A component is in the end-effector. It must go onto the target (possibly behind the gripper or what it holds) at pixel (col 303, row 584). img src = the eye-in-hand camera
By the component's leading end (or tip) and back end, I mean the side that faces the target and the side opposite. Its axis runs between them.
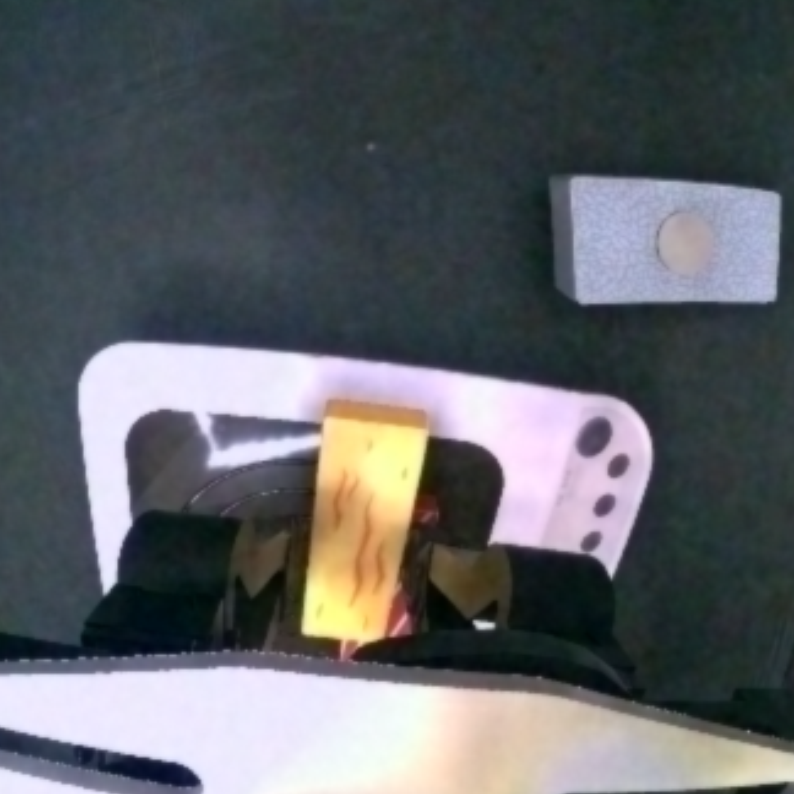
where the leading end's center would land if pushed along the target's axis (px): [359, 500]

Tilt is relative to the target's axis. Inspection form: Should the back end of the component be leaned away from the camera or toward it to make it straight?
The back end should be leaned 5° toward the camera.

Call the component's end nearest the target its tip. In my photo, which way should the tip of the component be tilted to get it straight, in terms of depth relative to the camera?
Away from the camera
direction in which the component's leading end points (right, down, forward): [0.08, -0.63, 0.77]

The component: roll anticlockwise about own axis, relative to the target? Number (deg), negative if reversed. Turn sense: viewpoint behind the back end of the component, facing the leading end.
0
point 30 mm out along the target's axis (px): [293, 649]

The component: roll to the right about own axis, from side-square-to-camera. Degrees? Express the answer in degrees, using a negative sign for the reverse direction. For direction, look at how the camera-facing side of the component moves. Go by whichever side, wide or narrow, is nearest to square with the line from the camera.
4
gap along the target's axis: 11.8 mm

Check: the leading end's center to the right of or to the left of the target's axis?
right

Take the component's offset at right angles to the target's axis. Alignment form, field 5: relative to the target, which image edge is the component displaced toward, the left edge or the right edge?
Right edge
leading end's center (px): [358, 522]

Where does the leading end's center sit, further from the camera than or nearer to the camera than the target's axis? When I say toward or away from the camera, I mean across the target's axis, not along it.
nearer
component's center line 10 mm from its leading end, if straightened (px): [357, 542]
